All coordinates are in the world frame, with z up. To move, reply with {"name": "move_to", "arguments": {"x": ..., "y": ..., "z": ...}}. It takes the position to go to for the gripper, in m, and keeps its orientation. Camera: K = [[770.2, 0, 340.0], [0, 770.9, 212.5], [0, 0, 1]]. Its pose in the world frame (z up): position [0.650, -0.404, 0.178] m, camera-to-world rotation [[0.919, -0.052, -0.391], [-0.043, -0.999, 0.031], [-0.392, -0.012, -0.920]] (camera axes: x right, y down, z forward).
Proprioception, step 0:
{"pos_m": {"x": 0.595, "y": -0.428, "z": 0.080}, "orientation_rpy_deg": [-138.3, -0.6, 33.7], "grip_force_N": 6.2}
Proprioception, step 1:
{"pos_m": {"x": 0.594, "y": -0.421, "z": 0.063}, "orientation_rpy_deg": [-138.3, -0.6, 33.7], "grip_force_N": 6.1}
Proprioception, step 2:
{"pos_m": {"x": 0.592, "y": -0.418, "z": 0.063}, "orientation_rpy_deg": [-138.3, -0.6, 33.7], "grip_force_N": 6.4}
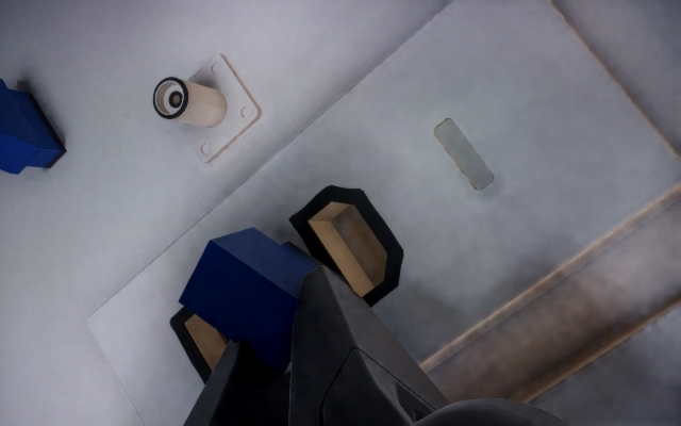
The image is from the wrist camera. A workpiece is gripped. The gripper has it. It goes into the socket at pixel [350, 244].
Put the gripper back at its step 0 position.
{"name": "move_to", "arguments": {"x": 0.595, "y": -0.428, "z": 0.080}}
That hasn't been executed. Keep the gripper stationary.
{"name": "move_to", "arguments": {"x": 0.592, "y": -0.418, "z": 0.063}}
